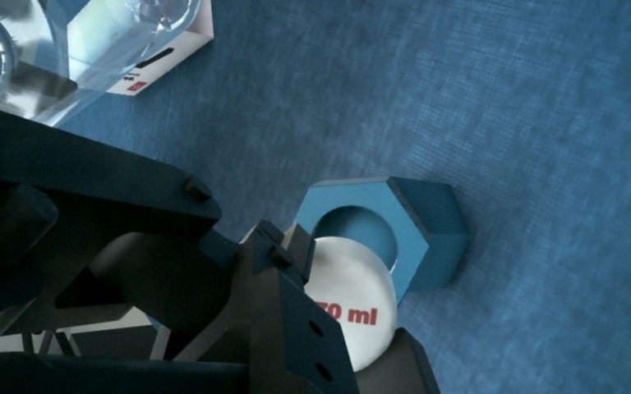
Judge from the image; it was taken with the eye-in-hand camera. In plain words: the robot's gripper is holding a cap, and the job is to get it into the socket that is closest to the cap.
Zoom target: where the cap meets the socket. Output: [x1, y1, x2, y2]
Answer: [230, 114, 510, 394]
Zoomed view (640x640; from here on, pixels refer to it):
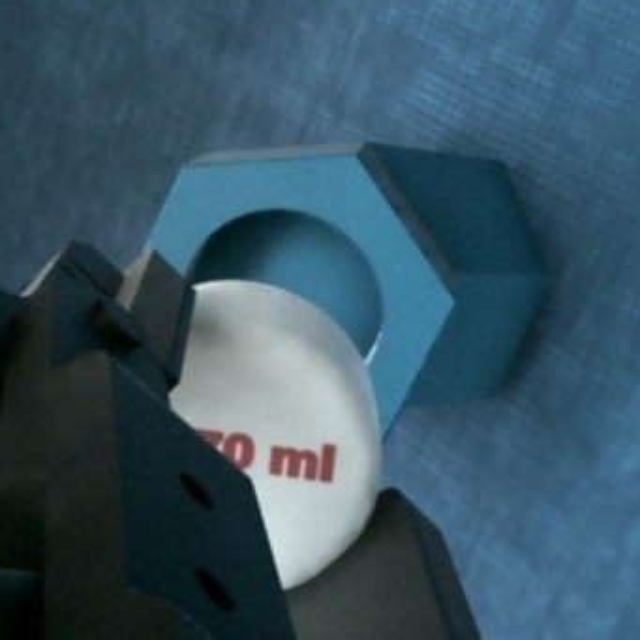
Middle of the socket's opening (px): [280, 309]
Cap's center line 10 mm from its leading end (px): [236, 440]
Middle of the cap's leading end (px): [241, 405]

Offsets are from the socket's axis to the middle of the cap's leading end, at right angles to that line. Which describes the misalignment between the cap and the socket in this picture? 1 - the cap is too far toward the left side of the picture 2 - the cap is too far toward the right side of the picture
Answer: 2

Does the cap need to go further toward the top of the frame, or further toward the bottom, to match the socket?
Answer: Further toward the bottom

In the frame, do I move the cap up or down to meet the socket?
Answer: down

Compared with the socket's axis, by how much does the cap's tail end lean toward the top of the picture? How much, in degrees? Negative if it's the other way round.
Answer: -7.0
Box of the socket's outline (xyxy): [181, 209, 382, 408]
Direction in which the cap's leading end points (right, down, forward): [0.09, -0.23, 0.97]

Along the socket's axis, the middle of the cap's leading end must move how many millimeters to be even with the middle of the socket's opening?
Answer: Hard to tell when looking along the axis: roughly 47 to 70 mm. A look from the side would help.
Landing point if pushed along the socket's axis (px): [297, 301]

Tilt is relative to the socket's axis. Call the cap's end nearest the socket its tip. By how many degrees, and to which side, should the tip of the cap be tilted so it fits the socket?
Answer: 5.1° to the right
